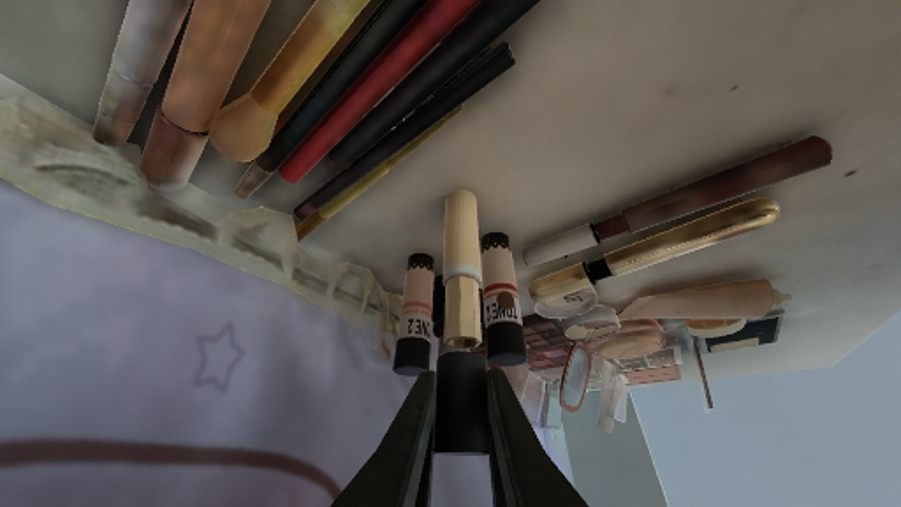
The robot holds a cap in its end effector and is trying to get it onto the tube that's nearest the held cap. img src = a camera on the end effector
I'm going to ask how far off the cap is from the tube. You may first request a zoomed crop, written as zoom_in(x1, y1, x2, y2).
zoom_in(330, 270, 540, 480)
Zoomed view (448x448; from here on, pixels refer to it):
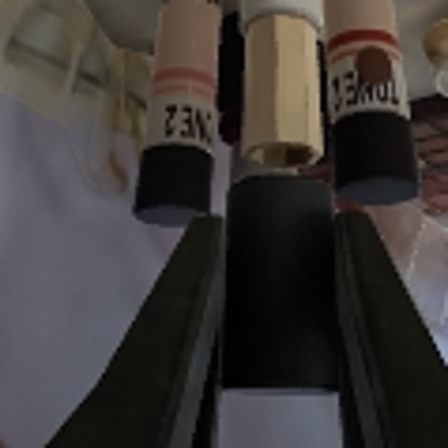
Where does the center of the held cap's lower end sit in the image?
(280, 190)
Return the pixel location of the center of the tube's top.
(282, 156)
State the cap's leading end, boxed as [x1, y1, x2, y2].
[227, 171, 333, 206]
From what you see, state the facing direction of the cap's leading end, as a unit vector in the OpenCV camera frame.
[0.02, -0.79, 0.62]
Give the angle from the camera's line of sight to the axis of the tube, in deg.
70 degrees
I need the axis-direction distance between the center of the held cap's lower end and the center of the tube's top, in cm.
0.54 cm
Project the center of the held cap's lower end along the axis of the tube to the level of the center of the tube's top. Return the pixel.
(279, 159)
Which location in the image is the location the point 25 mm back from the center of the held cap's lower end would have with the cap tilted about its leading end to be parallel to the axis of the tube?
(282, 359)
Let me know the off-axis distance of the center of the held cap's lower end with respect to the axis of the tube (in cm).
0.19 cm
